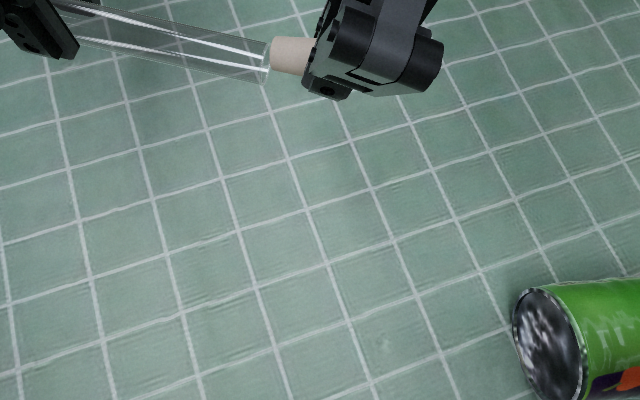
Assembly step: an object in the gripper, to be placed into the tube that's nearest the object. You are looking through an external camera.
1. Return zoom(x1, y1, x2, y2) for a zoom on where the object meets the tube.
zoom(230, 10, 350, 130)
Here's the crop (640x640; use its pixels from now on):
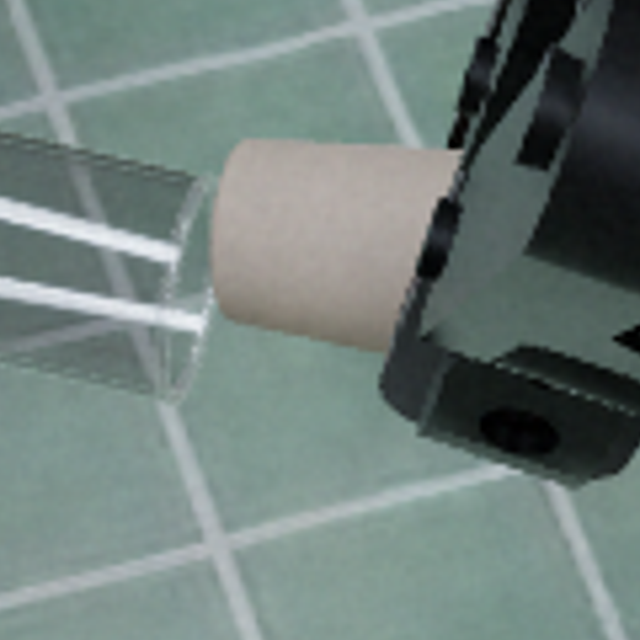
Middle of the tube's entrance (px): (197, 293)
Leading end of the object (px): (235, 230)
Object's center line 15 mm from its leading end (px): (401, 252)
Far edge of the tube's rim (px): (215, 296)
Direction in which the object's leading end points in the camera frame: [-0.97, -0.18, 0.15]
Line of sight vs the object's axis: 73 deg
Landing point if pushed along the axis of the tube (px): (216, 226)
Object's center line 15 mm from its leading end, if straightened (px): (402, 268)
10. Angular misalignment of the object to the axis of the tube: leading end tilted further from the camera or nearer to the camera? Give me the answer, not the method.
Further
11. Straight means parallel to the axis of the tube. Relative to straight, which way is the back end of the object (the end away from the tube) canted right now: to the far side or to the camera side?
Camera side
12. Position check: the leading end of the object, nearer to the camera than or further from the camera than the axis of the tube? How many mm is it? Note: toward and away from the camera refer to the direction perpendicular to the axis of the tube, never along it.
Can't tell exactly from this view: somewhere between 4.0 mm nearer and 7.0 mm further. A closer look or another angle would help.
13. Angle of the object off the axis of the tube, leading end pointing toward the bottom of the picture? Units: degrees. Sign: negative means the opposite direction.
5
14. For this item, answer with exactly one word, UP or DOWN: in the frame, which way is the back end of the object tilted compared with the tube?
UP
